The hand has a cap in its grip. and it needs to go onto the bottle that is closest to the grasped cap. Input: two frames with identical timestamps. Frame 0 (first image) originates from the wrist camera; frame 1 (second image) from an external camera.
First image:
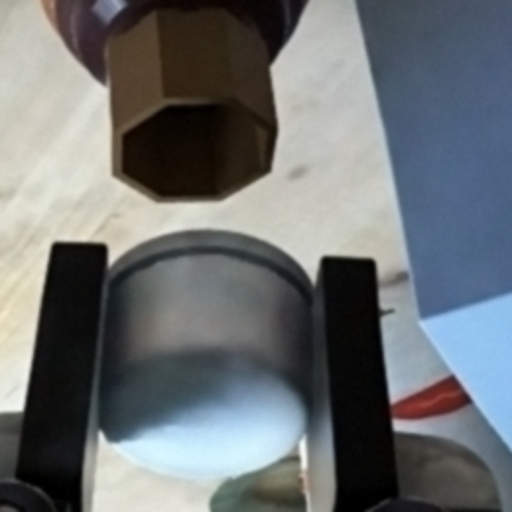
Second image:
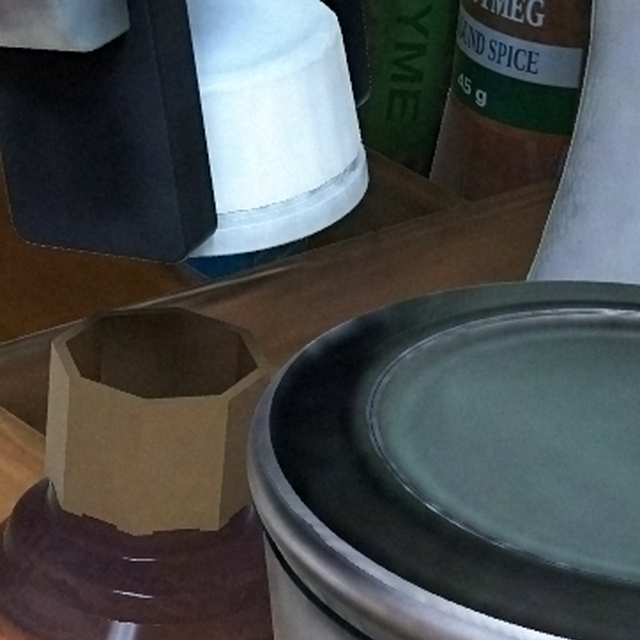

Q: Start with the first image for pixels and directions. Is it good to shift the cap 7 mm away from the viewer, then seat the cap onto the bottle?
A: No. That move goes the wrong way. Tilt the cap's back end 5° to the right and 10° away from the viewer, pivoting on its leading end. Move the cap 7 mm toward the viewer. Then slide it straight on.

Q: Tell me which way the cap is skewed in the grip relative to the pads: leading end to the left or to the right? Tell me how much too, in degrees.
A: 0°
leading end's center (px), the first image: (206, 306)
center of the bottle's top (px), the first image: (193, 152)
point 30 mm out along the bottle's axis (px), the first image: (211, 335)
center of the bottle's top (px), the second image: (161, 354)
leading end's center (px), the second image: (230, 195)
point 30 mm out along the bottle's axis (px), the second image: (179, 106)
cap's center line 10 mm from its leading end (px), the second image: (218, 110)
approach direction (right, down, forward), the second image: [-0.06, 0.88, 0.47]
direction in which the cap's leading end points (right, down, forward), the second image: [0.13, 0.87, 0.47]
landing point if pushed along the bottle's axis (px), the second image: (215, 370)
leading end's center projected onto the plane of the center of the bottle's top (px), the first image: (194, 182)

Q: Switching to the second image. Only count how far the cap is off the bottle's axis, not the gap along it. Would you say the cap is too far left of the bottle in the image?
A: No

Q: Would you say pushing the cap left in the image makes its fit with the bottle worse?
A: No

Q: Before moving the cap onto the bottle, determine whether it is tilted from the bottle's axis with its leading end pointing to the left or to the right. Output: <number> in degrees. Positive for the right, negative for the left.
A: 11

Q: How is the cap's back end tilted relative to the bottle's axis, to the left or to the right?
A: left
